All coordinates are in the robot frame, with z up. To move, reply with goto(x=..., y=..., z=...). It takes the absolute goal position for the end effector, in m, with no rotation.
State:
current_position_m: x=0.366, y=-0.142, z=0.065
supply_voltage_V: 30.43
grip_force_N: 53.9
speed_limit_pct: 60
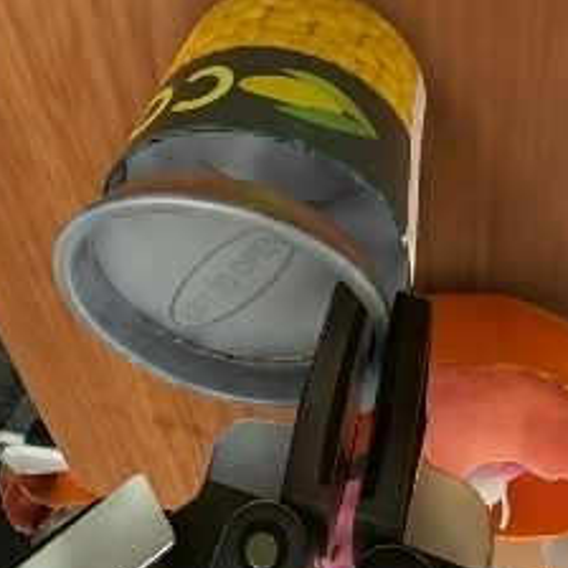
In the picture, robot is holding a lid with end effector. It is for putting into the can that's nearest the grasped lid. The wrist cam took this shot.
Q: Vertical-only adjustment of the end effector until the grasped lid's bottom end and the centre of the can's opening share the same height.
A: goto(x=0.366, y=-0.142, z=0.059)
